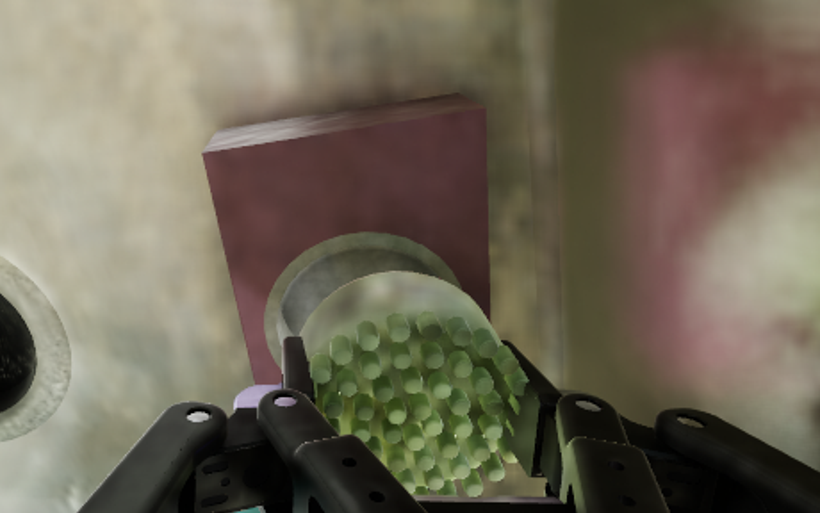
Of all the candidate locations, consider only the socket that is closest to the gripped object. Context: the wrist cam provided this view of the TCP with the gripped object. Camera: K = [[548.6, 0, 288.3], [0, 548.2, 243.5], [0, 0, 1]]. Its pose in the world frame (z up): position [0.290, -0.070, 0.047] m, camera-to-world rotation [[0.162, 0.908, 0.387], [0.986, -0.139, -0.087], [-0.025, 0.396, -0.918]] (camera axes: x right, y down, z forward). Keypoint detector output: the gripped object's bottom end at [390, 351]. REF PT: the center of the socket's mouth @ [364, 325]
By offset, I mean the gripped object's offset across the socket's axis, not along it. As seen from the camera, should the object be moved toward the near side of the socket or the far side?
far
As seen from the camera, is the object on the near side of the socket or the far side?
near
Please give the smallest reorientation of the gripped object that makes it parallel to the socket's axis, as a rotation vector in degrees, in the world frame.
[1, 0, 0]
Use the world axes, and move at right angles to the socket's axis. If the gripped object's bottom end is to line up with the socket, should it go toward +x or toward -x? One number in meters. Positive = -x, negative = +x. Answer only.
-0.0037
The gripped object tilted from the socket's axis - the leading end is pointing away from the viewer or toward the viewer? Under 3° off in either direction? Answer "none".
none
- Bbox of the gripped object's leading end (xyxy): [299, 269, 483, 423]
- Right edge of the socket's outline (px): [452, 307]
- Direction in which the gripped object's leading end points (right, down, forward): [0.00, -0.40, 0.92]
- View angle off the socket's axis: 32°
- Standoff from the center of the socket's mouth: 0.0230 m
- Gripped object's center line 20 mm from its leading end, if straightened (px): [400, 392]
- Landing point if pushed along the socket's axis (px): [381, 314]
